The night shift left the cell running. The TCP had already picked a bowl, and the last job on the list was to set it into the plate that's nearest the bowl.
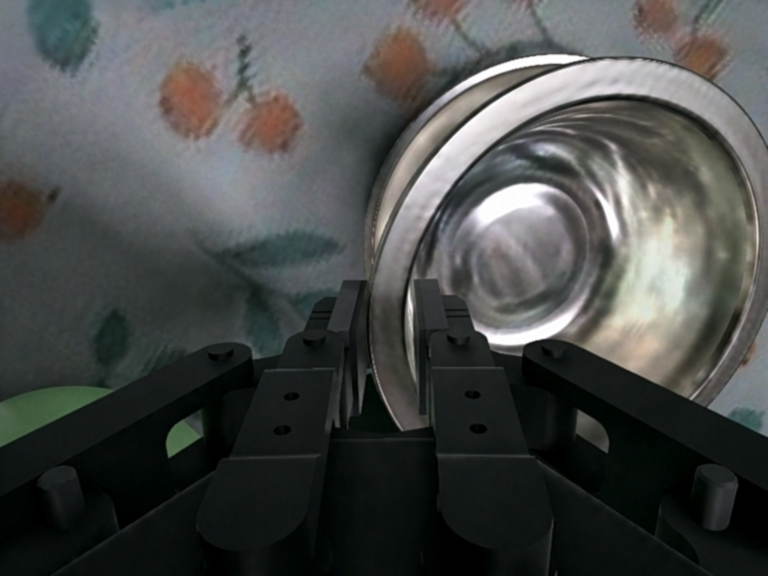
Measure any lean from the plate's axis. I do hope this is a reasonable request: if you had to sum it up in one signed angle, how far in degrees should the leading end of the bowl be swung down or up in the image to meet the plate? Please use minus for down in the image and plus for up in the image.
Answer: -3°

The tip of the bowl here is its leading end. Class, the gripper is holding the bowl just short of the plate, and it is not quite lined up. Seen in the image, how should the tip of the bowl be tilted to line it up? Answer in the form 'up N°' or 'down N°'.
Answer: down 3°

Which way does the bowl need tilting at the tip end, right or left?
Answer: Right

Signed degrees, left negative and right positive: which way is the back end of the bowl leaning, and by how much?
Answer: +8°

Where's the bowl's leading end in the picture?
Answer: (519, 257)

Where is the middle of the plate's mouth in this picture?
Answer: (543, 247)

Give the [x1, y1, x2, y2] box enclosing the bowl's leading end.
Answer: [426, 159, 604, 345]

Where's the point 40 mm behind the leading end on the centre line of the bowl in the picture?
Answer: (580, 297)

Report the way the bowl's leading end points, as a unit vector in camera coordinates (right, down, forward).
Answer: [-0.25, -0.34, 0.91]

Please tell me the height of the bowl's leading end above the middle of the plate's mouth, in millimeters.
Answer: 11.3 mm

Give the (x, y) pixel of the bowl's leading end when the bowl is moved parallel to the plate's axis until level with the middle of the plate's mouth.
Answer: (509, 250)
